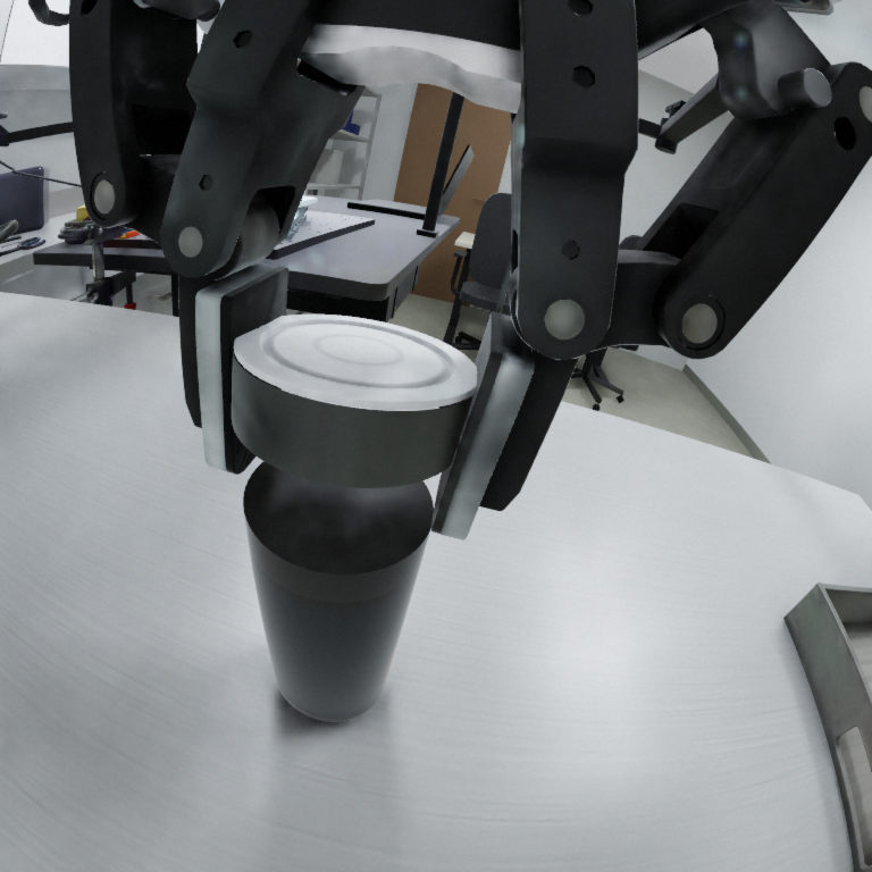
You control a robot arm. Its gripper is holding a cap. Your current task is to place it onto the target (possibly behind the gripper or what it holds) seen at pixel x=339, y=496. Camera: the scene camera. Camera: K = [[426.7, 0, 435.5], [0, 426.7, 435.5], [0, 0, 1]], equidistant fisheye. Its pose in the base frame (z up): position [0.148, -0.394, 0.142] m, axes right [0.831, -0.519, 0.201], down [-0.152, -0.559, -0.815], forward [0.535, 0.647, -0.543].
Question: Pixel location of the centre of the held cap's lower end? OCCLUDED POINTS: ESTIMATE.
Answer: (348, 417)
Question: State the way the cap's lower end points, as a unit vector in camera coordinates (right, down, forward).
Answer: [-0.22, 0.86, 0.46]
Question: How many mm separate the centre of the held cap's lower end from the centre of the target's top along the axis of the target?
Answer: 21.3 mm
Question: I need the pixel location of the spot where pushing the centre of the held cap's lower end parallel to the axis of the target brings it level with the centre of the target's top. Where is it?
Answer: (340, 505)
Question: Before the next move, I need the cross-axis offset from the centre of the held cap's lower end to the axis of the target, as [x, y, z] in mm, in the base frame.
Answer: [0.8, 2.5, 0.0]
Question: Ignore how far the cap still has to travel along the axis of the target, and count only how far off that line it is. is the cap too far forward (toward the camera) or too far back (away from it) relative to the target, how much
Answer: too far forward, 2.6 mm
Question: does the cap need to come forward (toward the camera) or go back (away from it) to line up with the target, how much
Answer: back, 2.6 mm
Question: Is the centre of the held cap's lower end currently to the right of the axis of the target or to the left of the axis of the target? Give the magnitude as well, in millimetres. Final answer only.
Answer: Right, 0.3 mm
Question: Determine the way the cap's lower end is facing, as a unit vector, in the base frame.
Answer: [-0.07, -0.07, -1.00]
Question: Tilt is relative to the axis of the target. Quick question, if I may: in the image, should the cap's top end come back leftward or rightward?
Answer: It should come back 2° leftward.
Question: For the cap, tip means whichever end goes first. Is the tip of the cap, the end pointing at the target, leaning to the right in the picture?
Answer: No
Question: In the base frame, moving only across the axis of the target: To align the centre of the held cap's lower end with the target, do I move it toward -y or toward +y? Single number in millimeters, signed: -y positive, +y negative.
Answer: -2.5
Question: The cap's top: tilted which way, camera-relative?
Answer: Away from the camera.
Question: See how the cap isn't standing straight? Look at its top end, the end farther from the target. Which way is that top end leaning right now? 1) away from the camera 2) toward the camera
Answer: 1
